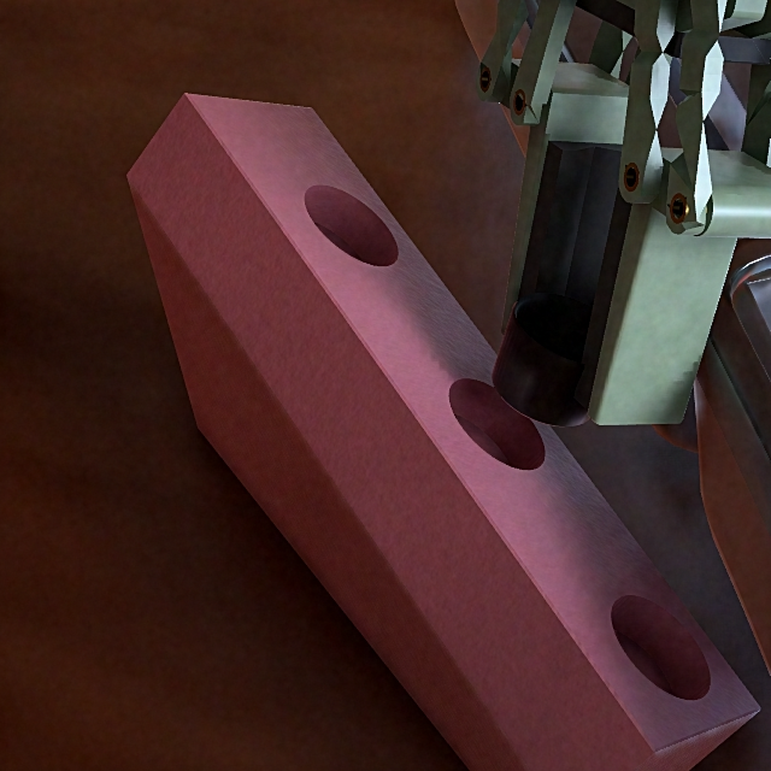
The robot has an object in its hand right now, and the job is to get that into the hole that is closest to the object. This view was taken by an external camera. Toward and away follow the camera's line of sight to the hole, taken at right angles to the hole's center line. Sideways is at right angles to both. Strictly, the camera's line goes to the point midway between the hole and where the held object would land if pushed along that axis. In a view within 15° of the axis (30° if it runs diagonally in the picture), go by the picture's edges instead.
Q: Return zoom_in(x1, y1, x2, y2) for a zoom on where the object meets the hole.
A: zoom_in(410, 260, 650, 500)
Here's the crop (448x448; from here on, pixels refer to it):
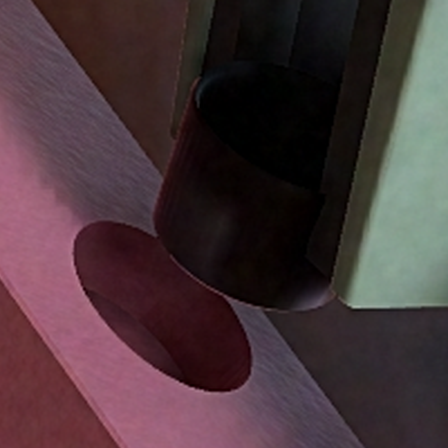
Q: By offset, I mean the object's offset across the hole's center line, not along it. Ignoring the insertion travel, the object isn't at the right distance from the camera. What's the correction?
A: Bring it closer to the camera.
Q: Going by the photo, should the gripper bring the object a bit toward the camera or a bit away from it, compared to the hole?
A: A bit toward the camera, 4 mm.
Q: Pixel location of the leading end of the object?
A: (243, 253)
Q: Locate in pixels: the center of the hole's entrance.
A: (163, 305)
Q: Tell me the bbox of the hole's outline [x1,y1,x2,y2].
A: [73, 220, 252, 392]
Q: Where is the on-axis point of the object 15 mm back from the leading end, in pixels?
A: (288, 157)
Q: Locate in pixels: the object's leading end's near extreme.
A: (209, 294)
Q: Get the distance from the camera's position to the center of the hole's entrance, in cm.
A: 42.5 cm
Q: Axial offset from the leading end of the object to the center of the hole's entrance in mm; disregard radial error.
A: 11 mm
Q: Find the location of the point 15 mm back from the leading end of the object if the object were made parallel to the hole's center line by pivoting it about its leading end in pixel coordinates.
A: (318, 173)
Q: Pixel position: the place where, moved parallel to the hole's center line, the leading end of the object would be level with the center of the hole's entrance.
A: (191, 309)
